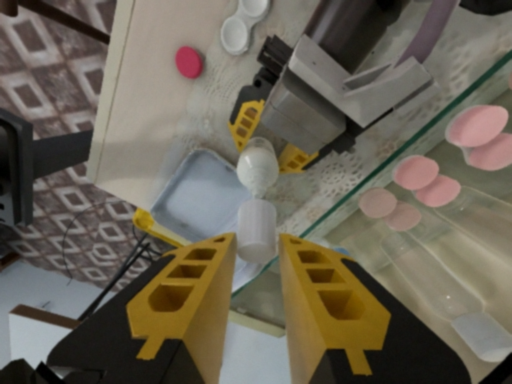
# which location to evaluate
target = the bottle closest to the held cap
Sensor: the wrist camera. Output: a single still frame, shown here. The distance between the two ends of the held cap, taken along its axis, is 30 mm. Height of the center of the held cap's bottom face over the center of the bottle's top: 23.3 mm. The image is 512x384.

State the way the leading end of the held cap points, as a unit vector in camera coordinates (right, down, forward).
[0.02, -0.62, 0.78]
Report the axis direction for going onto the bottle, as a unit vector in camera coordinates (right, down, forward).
[0.03, -0.49, 0.87]
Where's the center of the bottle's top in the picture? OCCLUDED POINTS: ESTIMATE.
[257, 196]
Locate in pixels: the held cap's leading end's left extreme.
[238, 211]
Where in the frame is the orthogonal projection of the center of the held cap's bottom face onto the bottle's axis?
[256, 214]
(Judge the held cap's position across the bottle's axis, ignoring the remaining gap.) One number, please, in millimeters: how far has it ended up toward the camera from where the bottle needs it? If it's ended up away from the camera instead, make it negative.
+1.7 mm
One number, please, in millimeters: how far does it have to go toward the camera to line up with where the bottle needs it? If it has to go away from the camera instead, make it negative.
-1.7 mm
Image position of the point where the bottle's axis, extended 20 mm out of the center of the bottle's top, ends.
[256, 211]
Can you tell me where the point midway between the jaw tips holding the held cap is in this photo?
[256, 239]
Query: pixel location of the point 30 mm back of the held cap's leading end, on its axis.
[256, 254]
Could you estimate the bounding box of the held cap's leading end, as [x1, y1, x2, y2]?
[238, 198, 276, 224]
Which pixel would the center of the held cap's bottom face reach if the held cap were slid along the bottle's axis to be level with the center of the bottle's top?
[257, 194]
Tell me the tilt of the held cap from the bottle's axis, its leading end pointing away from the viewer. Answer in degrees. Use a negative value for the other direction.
-8.8
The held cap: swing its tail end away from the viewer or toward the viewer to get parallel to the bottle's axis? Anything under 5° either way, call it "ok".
toward
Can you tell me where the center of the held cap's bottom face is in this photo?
[257, 212]
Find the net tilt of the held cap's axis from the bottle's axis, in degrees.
8.8°
